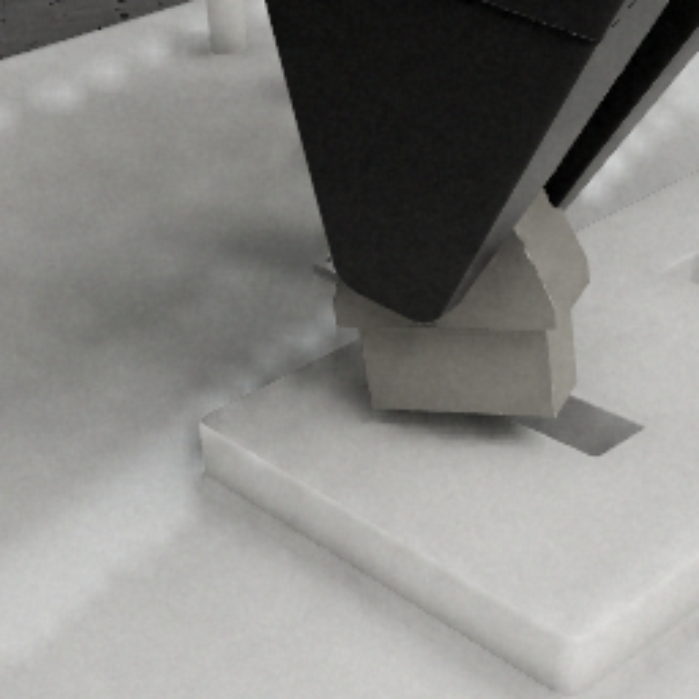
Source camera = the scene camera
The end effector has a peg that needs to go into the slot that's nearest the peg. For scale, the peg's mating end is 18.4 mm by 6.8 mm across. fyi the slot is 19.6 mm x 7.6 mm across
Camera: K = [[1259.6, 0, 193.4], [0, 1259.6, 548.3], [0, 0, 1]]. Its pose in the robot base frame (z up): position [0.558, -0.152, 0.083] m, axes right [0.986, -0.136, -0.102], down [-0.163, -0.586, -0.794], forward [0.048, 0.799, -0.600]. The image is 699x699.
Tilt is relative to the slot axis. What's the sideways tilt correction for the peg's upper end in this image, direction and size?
Right, 8.4°
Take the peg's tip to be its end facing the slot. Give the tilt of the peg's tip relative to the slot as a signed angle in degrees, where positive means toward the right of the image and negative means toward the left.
+8.4°
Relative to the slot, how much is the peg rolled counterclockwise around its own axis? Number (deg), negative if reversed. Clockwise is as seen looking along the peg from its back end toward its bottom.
22.0
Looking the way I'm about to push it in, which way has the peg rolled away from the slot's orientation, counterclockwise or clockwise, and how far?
Counterclockwise, 22.0°.
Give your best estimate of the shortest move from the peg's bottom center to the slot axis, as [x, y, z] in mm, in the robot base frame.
[8.0, 2.7, 0.0]
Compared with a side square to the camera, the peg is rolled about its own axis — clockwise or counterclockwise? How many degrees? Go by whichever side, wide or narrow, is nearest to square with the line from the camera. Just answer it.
clockwise, 23.6 degrees
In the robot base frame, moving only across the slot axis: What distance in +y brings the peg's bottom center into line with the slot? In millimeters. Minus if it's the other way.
2.7
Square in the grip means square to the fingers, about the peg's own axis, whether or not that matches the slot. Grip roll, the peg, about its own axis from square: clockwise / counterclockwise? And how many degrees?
counterclockwise, 12.0 degrees
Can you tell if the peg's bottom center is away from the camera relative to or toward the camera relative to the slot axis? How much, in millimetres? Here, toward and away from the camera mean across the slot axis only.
toward, 5.3 mm
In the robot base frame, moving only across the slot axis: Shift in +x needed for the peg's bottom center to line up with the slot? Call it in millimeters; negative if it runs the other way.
8.0
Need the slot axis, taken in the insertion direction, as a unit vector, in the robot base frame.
[0.00, 0.00, -1.00]
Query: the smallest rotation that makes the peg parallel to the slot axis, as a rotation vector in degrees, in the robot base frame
[6, 7, 0]
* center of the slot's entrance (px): (540, 405)
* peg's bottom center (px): (472, 395)
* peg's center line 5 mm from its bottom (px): (466, 348)
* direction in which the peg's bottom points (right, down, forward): [0.23, 0.82, 0.52]
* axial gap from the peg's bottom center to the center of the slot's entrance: 4.1 mm
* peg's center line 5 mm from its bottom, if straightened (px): (473, 349)
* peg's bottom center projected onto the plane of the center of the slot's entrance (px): (471, 431)
